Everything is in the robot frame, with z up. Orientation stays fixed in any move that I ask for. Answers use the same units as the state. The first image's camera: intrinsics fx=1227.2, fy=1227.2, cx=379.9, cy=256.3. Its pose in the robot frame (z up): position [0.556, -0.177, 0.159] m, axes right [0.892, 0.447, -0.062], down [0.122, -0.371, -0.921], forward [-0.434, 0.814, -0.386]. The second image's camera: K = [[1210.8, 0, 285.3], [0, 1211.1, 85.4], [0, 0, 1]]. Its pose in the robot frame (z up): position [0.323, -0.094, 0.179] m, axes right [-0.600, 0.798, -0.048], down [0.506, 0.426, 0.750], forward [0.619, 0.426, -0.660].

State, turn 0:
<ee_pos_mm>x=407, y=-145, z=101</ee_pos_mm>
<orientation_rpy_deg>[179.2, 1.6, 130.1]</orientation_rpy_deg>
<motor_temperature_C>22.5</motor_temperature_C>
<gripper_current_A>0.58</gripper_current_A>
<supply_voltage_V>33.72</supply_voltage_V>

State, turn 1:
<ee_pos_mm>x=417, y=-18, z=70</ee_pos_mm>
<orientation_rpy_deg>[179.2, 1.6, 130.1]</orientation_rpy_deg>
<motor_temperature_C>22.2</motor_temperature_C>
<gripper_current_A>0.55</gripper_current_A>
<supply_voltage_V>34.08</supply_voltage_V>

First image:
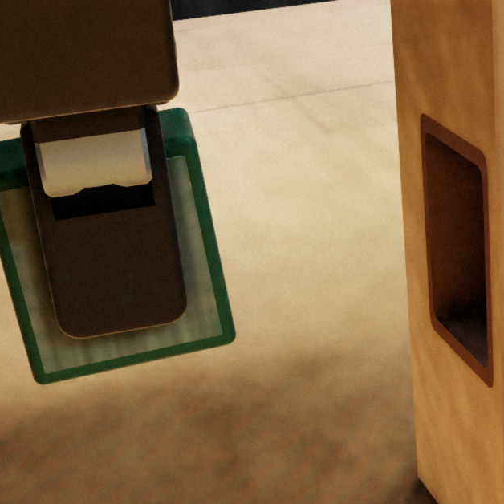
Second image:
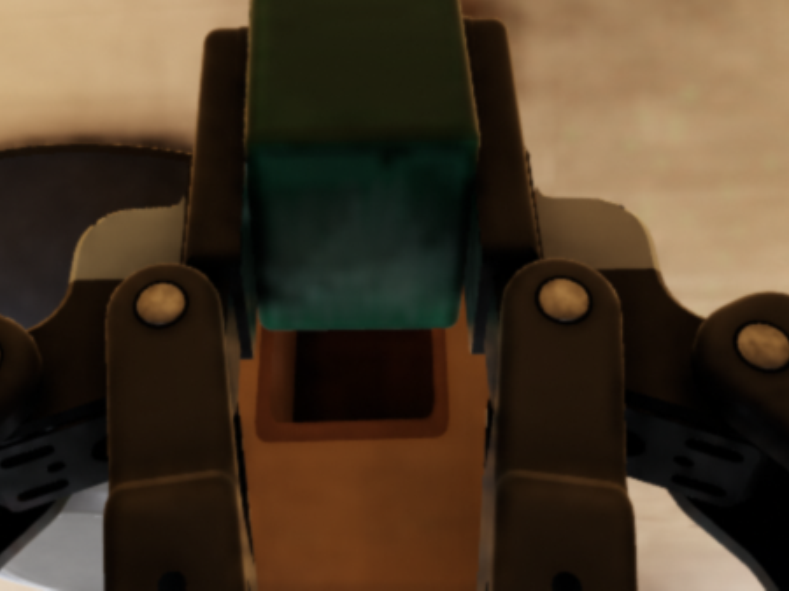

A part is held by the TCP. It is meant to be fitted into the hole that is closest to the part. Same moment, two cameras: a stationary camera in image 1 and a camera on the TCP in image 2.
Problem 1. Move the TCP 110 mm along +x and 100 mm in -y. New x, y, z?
x=527, y=-118, z=70
